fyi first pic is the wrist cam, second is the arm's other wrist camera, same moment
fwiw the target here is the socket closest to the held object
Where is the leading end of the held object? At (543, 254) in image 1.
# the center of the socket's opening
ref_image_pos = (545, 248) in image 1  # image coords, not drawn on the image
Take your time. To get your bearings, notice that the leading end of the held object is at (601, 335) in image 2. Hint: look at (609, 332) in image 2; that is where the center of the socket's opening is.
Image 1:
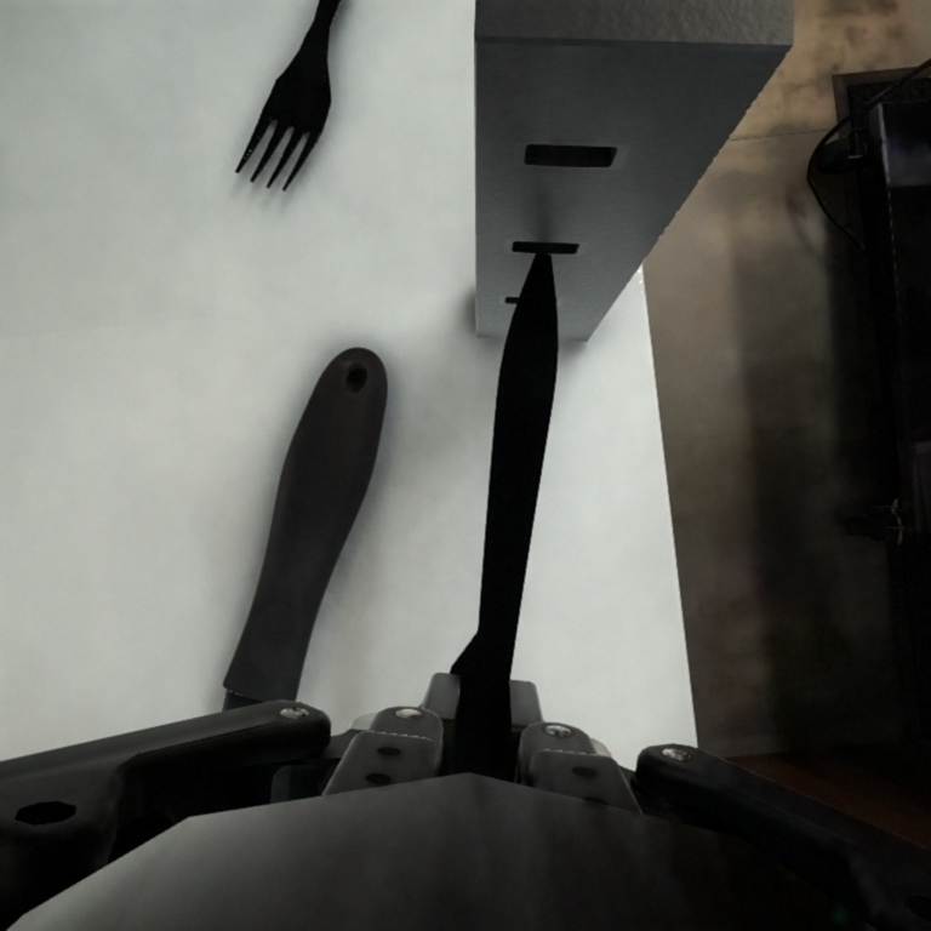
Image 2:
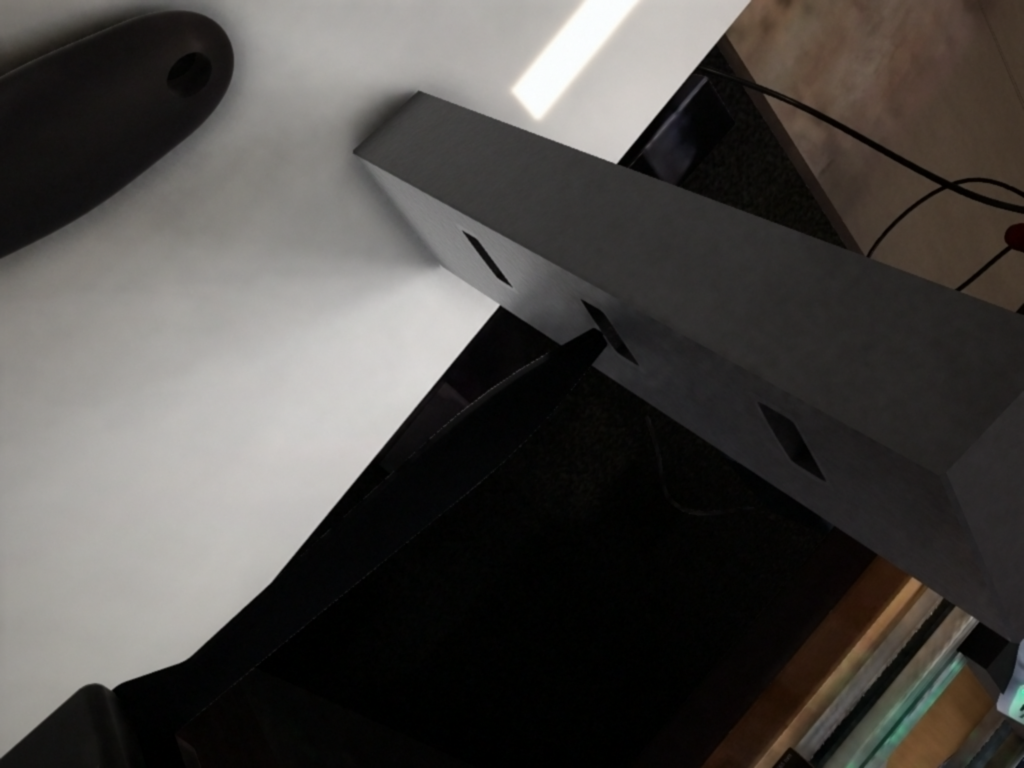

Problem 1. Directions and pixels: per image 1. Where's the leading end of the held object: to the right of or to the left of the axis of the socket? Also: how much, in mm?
Left, 0.4 mm
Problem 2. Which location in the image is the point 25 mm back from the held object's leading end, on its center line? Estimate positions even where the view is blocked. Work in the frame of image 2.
(496, 427)
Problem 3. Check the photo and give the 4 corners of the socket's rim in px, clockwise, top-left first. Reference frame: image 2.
(577, 296), (602, 311), (640, 367), (615, 351)
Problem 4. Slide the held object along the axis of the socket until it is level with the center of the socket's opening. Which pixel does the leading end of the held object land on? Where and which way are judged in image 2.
(606, 330)
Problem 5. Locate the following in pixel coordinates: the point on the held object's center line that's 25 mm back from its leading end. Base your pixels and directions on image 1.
(531, 359)
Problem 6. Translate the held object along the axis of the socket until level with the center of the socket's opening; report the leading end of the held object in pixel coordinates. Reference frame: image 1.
(543, 248)
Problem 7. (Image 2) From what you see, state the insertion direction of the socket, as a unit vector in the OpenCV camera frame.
[0.71, -0.69, 0.11]
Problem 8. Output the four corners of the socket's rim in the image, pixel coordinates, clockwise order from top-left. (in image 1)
(512, 241), (580, 243), (575, 254), (511, 252)
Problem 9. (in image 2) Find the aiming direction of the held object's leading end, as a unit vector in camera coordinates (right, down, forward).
[0.75, -0.64, 0.17]
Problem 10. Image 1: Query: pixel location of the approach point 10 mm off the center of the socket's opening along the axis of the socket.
(543, 290)
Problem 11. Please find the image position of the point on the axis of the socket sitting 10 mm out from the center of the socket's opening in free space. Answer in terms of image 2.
(569, 371)
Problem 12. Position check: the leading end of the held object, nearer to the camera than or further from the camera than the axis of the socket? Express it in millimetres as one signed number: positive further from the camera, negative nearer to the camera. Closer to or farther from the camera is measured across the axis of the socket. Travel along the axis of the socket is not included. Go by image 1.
+0.6
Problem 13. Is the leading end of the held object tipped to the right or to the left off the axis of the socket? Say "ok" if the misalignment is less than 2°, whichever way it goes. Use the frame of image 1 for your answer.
Right
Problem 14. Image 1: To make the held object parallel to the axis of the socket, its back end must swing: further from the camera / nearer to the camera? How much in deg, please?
Further, 1°
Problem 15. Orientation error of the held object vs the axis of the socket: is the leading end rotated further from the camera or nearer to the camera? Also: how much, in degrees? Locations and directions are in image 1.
Further, 1°
